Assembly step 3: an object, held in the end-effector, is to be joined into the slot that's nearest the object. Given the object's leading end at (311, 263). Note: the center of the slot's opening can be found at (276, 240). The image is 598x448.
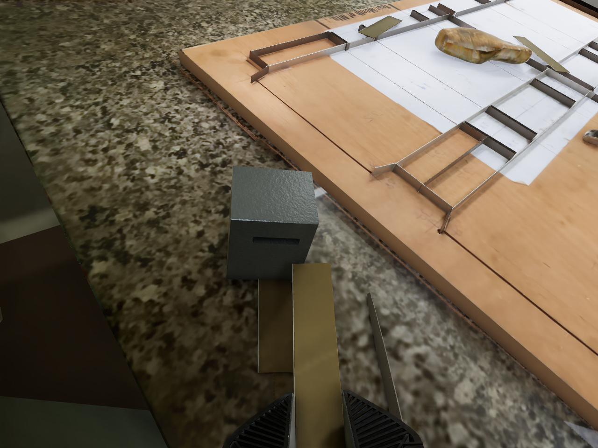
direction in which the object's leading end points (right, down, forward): [-0.02, -0.79, 0.61]
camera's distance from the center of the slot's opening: 23.3 cm
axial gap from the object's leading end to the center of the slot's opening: 13.1 mm
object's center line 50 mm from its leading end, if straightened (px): (320, 342)
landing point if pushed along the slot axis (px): (309, 246)
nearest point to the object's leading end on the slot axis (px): (277, 258)
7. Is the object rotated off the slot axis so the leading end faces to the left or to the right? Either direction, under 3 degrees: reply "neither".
right
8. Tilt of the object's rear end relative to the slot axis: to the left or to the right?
left
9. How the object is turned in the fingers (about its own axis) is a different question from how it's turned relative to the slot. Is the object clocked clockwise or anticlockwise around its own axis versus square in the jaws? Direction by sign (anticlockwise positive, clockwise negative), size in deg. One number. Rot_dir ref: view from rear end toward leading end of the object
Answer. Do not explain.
-3
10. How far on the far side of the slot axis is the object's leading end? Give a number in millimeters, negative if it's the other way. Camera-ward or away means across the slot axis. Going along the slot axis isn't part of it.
9.5
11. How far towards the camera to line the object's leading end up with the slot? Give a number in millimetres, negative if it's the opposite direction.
9.5
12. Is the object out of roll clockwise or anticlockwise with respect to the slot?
anticlockwise
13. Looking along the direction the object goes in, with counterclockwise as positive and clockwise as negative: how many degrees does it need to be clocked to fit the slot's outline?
-11°
